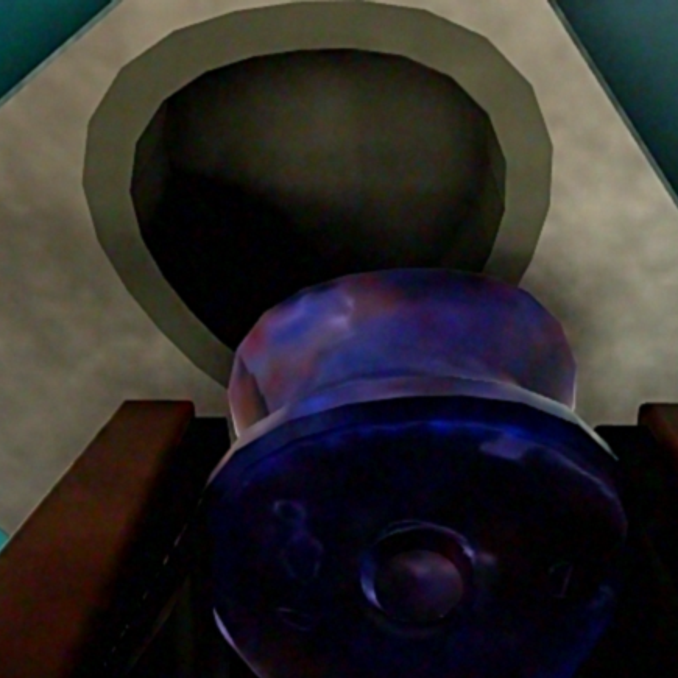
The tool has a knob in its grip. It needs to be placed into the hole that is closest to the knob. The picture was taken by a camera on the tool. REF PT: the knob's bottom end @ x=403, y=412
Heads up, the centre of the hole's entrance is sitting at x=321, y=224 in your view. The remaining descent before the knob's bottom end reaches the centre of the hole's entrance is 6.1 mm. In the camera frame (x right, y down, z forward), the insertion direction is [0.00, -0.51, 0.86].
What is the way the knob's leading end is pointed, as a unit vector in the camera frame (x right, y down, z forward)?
[-0.01, -0.40, 0.91]
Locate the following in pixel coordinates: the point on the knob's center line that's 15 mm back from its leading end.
x=413, y=527
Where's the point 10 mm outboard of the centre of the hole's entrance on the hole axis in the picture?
x=315, y=285
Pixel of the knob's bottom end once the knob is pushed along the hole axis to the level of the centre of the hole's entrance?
x=401, y=369
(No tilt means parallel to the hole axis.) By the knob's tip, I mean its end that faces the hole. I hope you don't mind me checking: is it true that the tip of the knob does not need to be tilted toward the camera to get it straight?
No
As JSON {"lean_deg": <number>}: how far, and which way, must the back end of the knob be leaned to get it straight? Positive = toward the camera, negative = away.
{"lean_deg": -7}
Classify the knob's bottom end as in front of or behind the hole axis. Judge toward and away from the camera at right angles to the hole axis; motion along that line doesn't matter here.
behind
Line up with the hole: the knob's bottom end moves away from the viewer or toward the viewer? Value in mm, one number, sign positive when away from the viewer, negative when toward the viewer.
-11.7
